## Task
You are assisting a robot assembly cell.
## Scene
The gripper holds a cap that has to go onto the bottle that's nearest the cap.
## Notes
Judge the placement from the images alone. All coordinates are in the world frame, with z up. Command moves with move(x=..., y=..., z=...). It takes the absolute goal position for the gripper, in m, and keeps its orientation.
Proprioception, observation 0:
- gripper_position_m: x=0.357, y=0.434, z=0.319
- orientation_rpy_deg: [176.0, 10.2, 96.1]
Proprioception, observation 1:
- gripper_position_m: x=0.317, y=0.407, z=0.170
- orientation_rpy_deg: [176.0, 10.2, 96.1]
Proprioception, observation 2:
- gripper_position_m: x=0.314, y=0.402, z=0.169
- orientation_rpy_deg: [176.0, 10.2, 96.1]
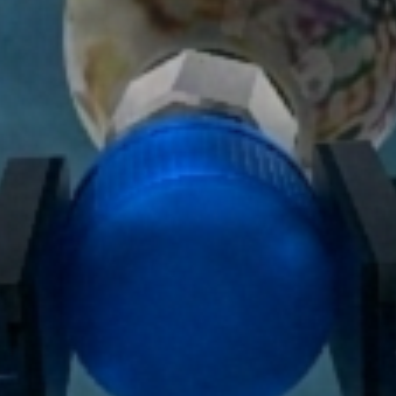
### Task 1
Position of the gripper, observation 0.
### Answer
x=0.357, y=0.434, z=0.319
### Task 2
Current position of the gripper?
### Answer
x=0.314, y=0.402, z=0.169
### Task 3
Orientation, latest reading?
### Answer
[176.0, 10.2, 96.1]
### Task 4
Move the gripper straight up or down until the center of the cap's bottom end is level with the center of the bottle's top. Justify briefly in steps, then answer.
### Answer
Now at x=0.314, y=0.402, z=0.169
Move by x=0.000, y=0.000, z=-0.011
x: 0.314 + 0.000 = 0.314
y: 0.402 + 0.000 = 0.402
z: 0.169 - 0.011 = 0.158
So: move(x=0.314, y=0.402, z=0.158)
